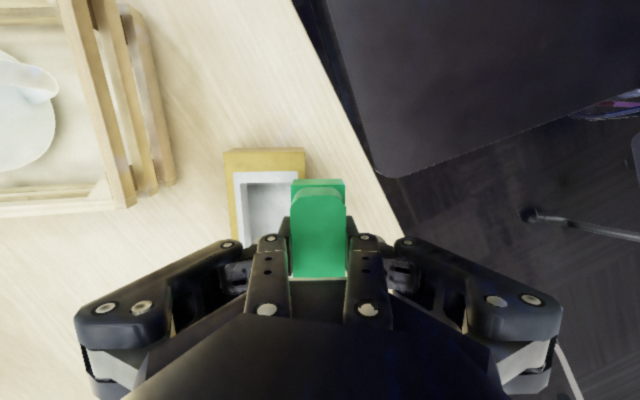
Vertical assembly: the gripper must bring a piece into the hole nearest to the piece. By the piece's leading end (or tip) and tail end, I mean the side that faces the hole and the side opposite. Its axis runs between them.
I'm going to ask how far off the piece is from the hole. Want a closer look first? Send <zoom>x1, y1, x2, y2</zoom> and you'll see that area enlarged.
<zoom>210, 140, 430, 360</zoom>
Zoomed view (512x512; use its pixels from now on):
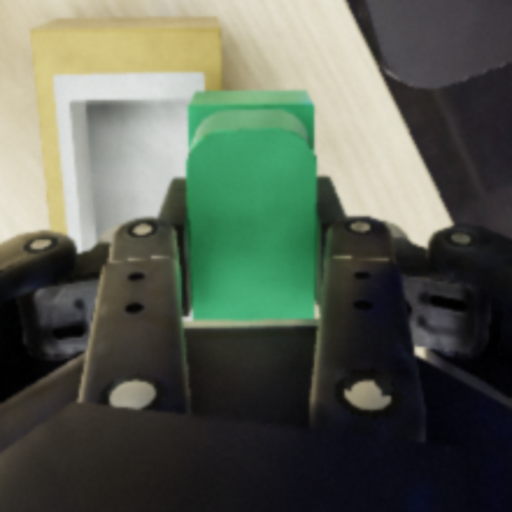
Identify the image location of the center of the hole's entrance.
(137, 209)
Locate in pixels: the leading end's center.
(252, 199)
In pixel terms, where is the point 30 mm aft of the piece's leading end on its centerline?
(252, 243)
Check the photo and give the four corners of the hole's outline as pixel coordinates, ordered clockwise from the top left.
(69, 100), (191, 98), (198, 306), (87, 312)
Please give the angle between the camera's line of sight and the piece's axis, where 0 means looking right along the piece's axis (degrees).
20 degrees
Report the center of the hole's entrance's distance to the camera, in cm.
18.1 cm
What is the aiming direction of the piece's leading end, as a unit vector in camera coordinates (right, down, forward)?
[-0.01, -0.25, 0.97]
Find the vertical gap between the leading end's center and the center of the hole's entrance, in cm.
0.44 cm
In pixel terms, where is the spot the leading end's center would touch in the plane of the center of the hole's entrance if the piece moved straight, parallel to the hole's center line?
(250, 193)
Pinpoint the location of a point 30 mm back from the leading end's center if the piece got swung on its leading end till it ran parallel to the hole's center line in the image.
(263, 245)
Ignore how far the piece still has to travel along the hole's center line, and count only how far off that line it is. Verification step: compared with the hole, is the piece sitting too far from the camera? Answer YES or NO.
NO
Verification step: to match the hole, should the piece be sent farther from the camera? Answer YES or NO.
YES
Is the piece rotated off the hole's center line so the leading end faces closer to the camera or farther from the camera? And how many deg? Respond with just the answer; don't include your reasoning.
Farther, 1 degree
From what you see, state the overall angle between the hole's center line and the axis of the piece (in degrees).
5 degrees
